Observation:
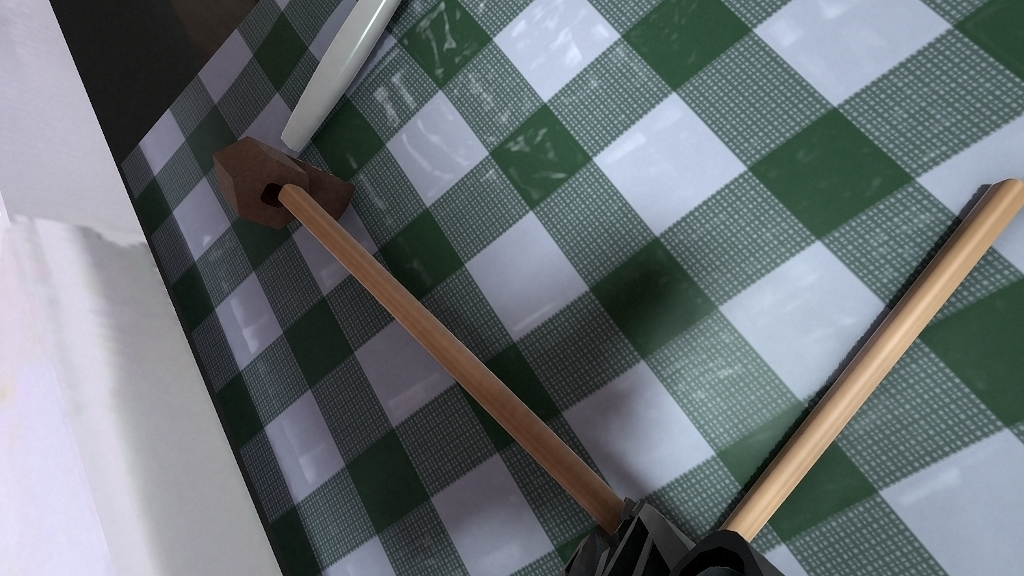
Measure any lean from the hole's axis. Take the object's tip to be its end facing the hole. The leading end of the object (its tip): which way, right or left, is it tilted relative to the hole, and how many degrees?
Left, 6°
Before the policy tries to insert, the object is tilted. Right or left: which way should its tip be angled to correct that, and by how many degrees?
Right, 6 degrees
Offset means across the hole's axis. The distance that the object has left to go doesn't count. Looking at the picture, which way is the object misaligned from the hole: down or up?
Up
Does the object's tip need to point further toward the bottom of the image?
Yes
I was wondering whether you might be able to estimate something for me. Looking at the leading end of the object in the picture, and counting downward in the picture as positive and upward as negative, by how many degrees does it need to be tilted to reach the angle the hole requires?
+15°
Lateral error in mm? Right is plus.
3 mm
